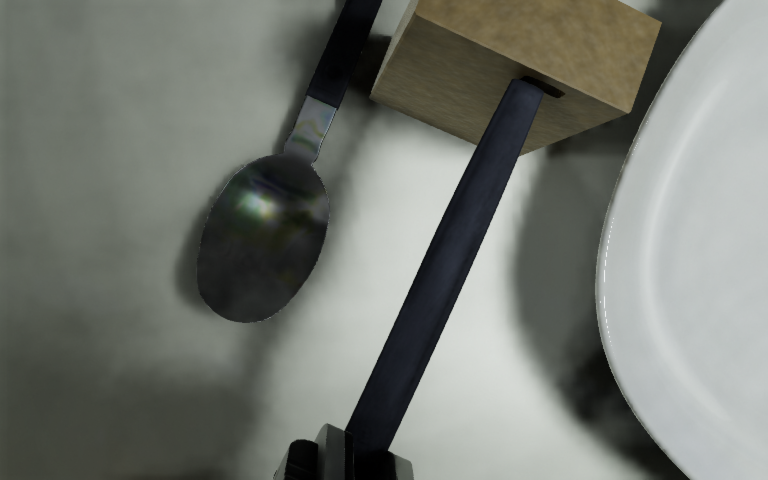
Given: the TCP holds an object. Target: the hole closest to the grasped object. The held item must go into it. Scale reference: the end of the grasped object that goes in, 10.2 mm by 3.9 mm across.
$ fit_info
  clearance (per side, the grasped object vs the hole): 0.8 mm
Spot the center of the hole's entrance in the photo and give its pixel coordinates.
(542,86)
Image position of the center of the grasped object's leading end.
(528,84)
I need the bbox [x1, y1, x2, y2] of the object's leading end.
[512, 75, 545, 92]
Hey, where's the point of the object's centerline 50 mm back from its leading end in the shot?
(447,260)
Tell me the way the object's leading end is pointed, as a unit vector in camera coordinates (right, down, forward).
[0.42, -0.90, 0.06]
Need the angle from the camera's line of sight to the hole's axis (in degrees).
66°
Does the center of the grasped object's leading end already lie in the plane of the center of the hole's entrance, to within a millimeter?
yes
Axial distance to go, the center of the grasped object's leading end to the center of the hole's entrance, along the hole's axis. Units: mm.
1 mm
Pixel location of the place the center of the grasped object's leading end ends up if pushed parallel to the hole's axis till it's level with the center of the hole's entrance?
(529,82)
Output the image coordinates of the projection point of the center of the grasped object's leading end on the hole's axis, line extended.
(541,88)
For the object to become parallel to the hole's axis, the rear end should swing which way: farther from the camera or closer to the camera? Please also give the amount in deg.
0°
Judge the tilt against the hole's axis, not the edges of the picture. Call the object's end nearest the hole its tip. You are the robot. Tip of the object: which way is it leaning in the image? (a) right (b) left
a
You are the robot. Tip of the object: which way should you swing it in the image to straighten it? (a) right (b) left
b
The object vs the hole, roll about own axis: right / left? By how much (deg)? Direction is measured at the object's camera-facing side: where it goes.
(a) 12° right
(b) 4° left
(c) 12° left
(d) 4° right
c
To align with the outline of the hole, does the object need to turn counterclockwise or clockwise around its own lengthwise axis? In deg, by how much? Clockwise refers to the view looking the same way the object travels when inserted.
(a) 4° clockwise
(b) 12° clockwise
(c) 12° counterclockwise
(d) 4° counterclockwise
b
